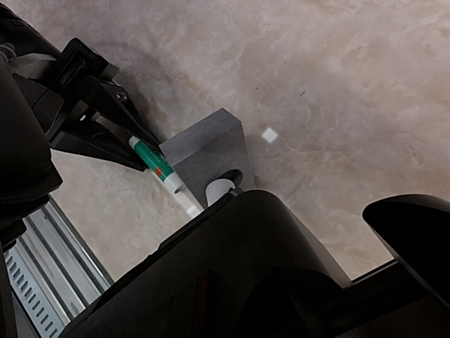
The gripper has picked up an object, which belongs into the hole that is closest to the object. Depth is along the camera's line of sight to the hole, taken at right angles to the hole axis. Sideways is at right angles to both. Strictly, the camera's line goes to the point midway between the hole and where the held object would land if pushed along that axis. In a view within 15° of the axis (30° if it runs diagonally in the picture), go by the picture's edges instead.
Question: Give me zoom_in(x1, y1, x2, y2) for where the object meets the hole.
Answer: zoom_in(160, 130, 270, 240)
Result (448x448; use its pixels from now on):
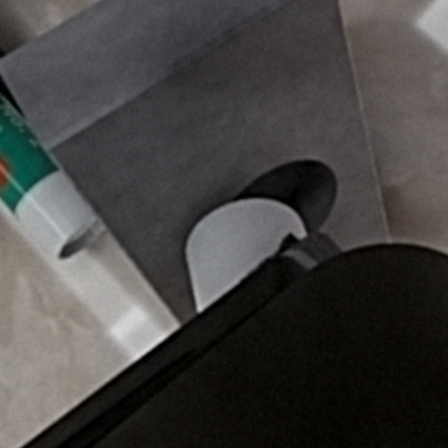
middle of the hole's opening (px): (277, 217)
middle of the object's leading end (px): (246, 244)
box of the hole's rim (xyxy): [214, 159, 337, 271]
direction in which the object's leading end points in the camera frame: [-0.22, -0.62, 0.75]
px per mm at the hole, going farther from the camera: 3.3
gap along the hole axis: 4.6 mm
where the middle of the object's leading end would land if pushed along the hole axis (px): (232, 225)
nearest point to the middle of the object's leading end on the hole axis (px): (292, 235)

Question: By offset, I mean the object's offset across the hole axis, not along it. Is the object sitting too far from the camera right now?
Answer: No

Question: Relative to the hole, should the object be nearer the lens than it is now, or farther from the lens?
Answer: Farther

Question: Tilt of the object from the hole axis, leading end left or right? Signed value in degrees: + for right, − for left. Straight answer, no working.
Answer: 15

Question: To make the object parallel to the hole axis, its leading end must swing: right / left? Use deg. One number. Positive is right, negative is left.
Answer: -15

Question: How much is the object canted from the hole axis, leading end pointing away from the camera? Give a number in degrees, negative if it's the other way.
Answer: 11
